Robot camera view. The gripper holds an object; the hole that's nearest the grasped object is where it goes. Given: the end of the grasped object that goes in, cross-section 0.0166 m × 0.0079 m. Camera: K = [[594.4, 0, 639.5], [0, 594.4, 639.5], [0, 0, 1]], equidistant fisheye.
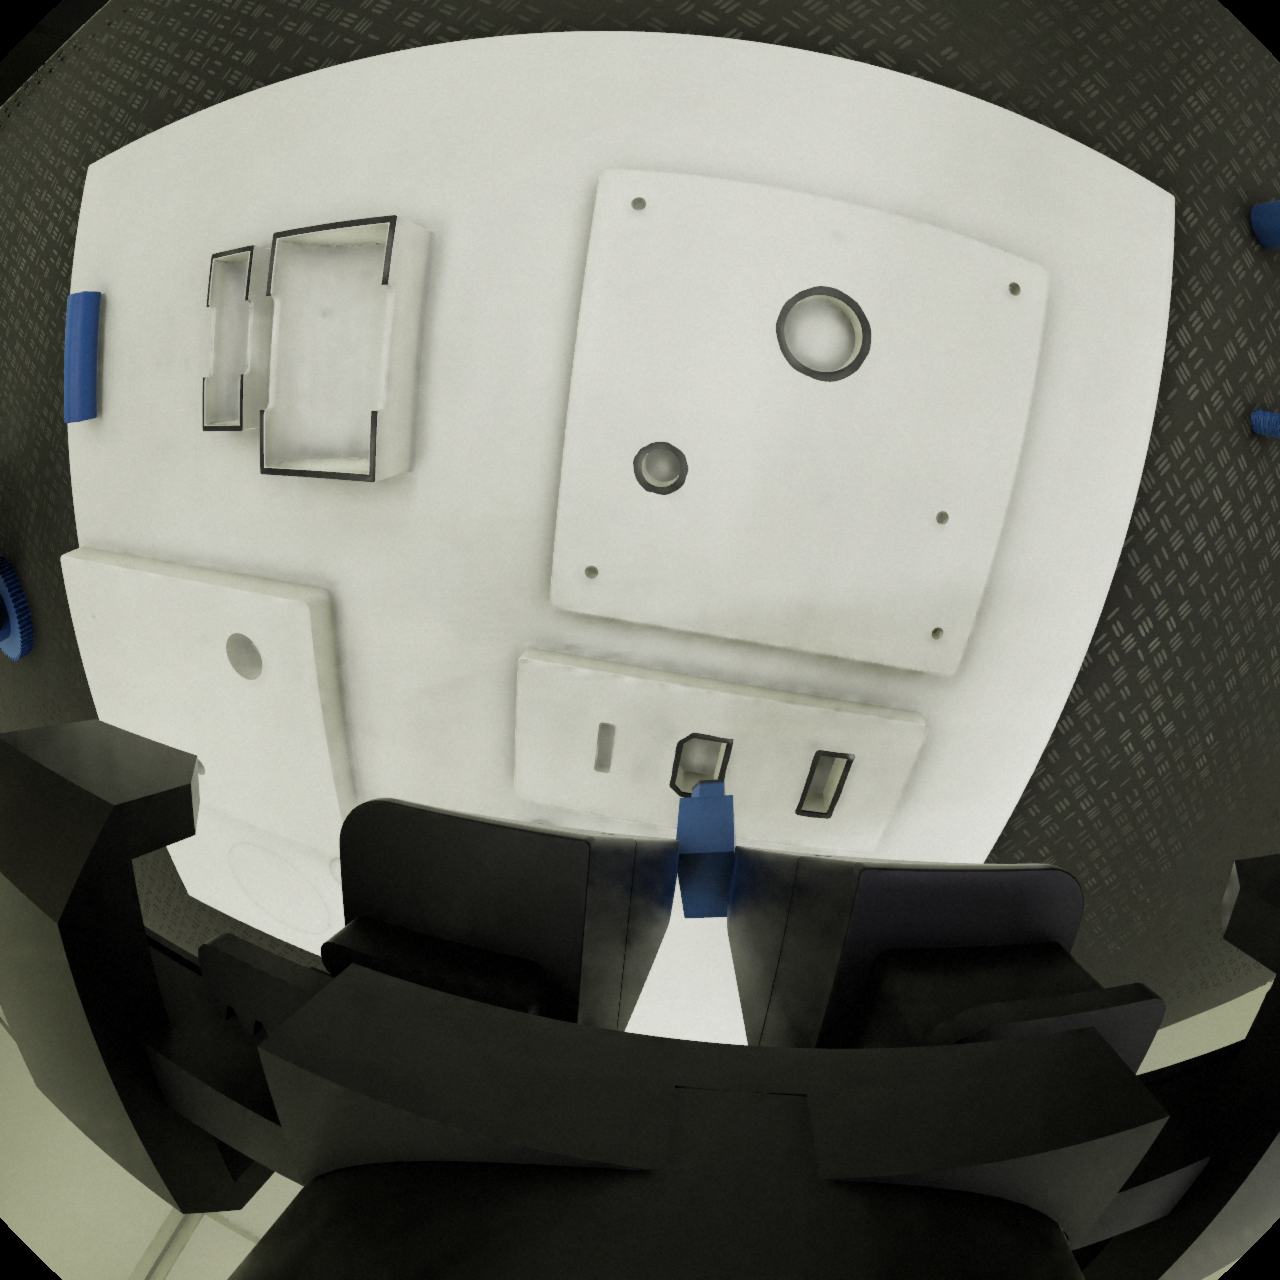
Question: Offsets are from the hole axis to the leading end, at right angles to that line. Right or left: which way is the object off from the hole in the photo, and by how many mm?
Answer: Right, 3 mm
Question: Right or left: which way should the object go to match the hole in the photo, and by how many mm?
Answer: Left, 3 mm
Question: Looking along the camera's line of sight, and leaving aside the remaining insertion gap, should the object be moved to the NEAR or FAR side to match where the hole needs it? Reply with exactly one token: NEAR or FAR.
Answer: FAR
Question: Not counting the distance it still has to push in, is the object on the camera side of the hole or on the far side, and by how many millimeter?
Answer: On the camera side, 6 mm.
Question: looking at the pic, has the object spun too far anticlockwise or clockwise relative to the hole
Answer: anticlockwise
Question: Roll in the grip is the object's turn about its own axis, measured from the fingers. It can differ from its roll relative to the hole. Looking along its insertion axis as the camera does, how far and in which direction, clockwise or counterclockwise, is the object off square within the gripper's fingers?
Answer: It's 10° counterclockwise off square in the fingers.
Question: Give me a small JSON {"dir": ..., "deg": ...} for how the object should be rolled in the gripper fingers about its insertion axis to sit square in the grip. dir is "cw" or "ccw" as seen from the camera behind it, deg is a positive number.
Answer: {"dir": "cw", "deg": 10}
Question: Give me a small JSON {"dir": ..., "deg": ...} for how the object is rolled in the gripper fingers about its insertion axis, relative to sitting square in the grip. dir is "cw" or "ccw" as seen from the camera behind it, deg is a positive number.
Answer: {"dir": "ccw", "deg": 10}
